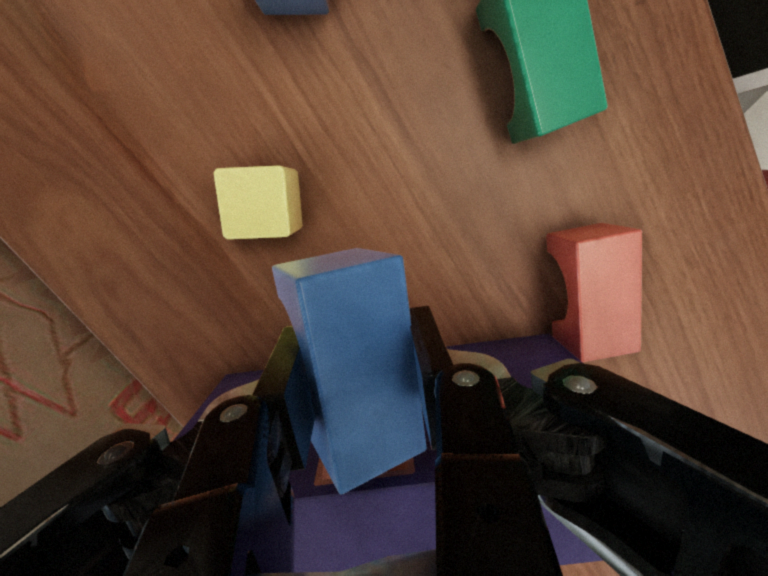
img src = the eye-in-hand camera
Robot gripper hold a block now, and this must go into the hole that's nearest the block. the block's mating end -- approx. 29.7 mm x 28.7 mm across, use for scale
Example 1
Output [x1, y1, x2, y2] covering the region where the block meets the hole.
[140, 116, 600, 576]
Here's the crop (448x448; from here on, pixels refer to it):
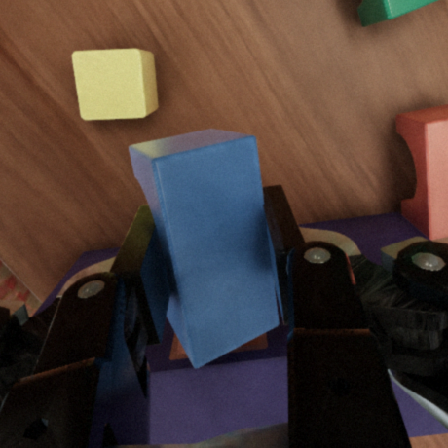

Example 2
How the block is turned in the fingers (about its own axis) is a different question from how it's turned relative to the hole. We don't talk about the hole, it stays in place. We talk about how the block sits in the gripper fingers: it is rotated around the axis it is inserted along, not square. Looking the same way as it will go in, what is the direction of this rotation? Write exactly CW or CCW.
CCW

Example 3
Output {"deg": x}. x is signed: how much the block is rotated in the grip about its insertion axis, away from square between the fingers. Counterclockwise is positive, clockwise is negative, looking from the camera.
{"deg": 26}
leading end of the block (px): [219, 319]
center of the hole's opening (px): [219, 318]
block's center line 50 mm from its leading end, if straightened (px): [193, 175]
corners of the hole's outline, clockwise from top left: [187, 297], [255, 289], [261, 344], [176, 354]

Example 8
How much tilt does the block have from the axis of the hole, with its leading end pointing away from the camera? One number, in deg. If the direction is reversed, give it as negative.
-2
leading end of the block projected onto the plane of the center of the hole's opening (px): [224, 350]
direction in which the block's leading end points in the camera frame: [0.13, 0.96, 0.25]
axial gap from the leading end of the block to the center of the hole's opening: 12.5 mm

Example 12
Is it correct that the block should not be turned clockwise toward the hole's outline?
No

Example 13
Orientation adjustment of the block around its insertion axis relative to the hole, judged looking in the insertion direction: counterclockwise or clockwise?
clockwise

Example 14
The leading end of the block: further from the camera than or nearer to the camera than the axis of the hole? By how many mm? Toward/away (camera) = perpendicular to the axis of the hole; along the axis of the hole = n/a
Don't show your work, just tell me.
nearer, 16.0 mm

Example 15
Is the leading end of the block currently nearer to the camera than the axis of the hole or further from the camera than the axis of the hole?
nearer
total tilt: 2 degrees
